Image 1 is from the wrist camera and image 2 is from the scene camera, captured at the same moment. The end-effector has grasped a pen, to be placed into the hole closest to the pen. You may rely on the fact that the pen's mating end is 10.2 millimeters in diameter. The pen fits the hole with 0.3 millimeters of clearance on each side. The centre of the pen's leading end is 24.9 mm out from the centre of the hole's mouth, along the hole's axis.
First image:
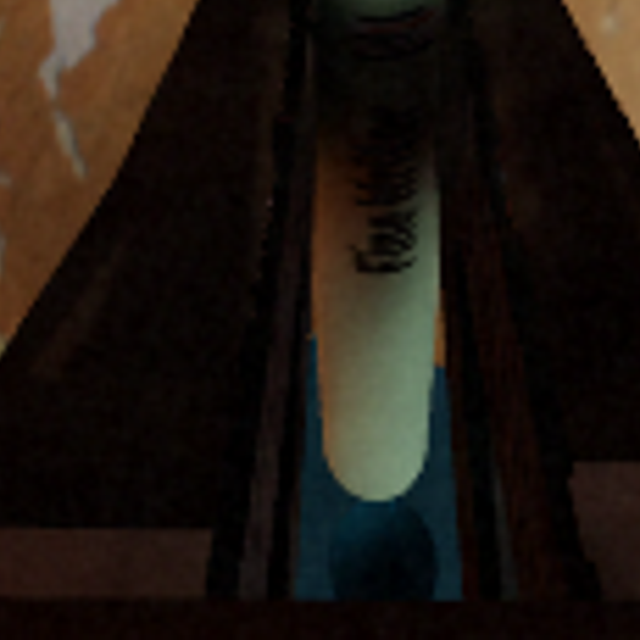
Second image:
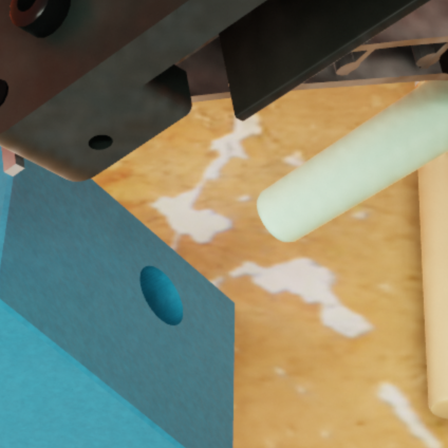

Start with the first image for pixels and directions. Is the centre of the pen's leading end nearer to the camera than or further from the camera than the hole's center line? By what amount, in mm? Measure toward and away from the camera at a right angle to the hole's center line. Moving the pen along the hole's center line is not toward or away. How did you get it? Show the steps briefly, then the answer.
The first image: leading end at (375, 442), hole at (383, 563)
The second image: leading end at (273, 219), hole at (161, 295)
Let g be the gap along the axis, d the offset away from the first image's camera, and s the offset to the right in the first image
s ≈ -0.8 mm
In the first image it looks 8.0 mm out along the axis: 0.39 g + 0.92 d + 0.01 s = 8.0
In the second image it looks 21.3 mm out along the axis: 0.87 g + 0.38 d - 0.3 s = 21.3
Solving: g = 25.0 mm, d = -1.9 mm
=> Nearer, 1.9 mm
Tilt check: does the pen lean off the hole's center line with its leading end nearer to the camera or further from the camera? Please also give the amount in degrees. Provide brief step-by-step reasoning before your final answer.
Leading end at (375, 442)
50 mm back along its center line: (376, 110)
If it were straight, that would be at (376, 66)
The difference has a component of 43.0 px nearer to the camera
At about 12.41 px/mm, that's 43.0 / 12.41 = 3.5 mm
Its tail end leans asin(3.5 / 50) = 4° that way, so its leading end points further from the camera
=> Further, 4°
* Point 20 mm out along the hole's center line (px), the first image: (383, 448)
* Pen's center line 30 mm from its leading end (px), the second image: (427, 122)
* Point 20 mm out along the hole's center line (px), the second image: (257, 241)
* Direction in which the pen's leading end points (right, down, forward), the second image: [-0.64, 0.49, 0.60]
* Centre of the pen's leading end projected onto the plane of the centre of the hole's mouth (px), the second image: (153, 287)
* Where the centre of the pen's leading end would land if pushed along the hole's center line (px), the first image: (374, 587)
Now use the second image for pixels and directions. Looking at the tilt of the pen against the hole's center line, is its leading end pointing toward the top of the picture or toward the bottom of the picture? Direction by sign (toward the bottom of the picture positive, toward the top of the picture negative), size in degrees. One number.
2
